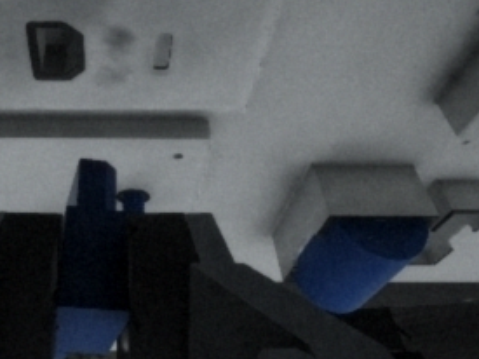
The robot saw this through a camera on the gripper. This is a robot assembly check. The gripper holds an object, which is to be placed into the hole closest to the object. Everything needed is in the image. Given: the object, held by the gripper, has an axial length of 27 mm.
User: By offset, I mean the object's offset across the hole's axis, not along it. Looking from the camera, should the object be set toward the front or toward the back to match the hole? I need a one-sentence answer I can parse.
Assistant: It should be set toward the front.

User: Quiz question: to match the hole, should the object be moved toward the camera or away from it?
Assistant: Toward it

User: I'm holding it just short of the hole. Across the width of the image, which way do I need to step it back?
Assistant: To the left.

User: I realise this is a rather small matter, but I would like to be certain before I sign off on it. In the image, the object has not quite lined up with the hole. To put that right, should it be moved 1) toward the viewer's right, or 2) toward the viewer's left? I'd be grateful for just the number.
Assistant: 2

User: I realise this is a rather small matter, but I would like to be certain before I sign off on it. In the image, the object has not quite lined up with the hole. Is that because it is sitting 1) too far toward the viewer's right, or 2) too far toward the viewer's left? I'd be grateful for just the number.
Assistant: 1

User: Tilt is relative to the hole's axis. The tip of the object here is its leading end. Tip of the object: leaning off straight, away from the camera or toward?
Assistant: Away

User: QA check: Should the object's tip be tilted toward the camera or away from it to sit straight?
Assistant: The tip should be tilted 3° toward the camera.
